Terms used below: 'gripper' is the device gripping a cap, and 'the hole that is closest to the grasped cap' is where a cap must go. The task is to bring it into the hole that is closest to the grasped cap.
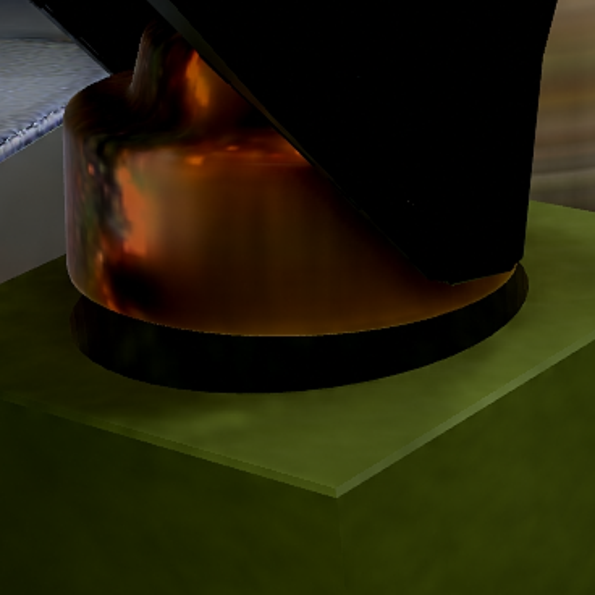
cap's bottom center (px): (293, 261)
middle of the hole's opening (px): (298, 298)
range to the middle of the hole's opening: 32.3 cm
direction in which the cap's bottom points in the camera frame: [0.01, 0.95, 0.32]
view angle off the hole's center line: 68°
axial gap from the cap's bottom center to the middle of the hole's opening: 4.5 mm
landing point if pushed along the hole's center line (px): (296, 294)
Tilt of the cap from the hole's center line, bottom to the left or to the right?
left
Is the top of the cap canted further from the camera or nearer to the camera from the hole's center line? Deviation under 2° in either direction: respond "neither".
further
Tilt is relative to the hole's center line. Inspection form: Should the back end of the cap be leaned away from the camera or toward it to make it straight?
The back end should be leaned 2° toward the camera.
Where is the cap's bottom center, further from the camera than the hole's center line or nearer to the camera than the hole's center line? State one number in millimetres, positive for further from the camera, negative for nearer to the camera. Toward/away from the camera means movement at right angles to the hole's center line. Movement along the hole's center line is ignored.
+1.2
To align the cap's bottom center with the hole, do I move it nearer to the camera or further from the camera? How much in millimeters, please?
1.2 mm nearer
